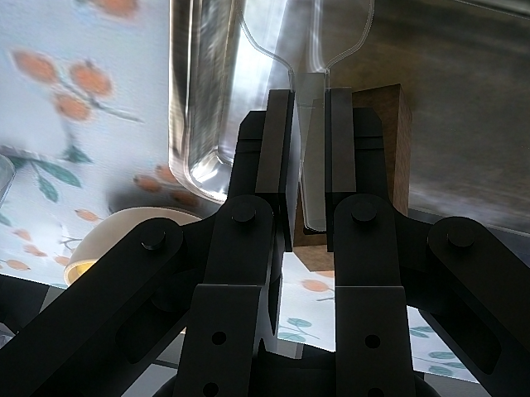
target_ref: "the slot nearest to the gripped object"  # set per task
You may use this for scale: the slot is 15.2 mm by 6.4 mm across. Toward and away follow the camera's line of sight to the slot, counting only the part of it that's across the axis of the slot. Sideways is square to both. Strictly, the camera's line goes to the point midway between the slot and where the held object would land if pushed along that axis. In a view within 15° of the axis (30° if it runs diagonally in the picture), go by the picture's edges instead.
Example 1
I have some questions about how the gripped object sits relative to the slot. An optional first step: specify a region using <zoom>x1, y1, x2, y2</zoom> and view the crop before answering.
<zoom>240, 170, 370, 300</zoom>
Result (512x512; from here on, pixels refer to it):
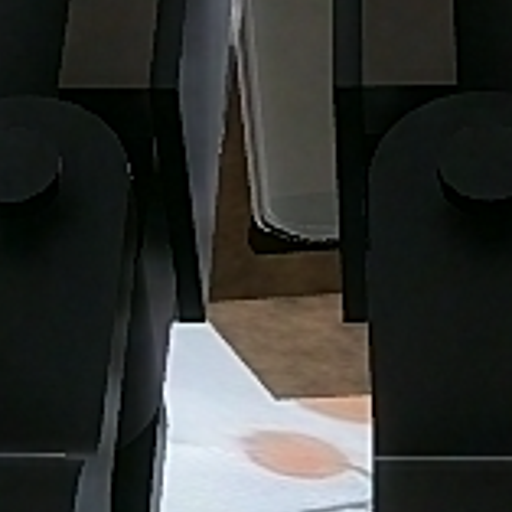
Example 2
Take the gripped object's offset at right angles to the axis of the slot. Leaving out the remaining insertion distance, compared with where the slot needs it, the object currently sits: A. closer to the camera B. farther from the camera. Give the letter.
A
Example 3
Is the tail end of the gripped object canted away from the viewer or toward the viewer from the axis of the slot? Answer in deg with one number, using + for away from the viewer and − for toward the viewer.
-13.6
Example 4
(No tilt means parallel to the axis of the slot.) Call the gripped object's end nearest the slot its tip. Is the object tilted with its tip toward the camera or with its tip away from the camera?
It's tilted 13.6° with its tip away from the camera.
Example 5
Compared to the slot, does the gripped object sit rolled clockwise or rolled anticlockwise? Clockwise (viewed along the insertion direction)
anticlockwise
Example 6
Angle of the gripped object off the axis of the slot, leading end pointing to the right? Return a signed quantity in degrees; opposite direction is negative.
-14.2
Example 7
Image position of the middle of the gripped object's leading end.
(315,238)
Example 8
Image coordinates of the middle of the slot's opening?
(324,220)
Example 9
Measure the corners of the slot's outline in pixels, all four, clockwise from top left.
(253,198), (404,184), (397,244), (245,256)
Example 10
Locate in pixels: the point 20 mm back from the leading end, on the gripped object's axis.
(308,131)
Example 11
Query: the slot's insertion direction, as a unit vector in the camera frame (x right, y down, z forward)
[0.43, 0.52, 0.74]
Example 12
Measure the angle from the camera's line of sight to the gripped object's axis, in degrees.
26.9
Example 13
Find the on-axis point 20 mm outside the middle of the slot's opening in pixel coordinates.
(242,109)
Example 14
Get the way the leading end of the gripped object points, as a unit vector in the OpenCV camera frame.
[0.11, 0.50, 0.86]
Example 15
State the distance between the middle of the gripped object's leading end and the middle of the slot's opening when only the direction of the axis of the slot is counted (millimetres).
3
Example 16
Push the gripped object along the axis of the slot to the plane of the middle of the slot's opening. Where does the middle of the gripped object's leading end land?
(326,252)
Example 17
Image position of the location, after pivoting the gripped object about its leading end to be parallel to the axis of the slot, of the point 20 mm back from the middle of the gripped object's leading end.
(232,125)
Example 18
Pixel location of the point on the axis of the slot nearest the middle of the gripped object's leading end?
(313,206)
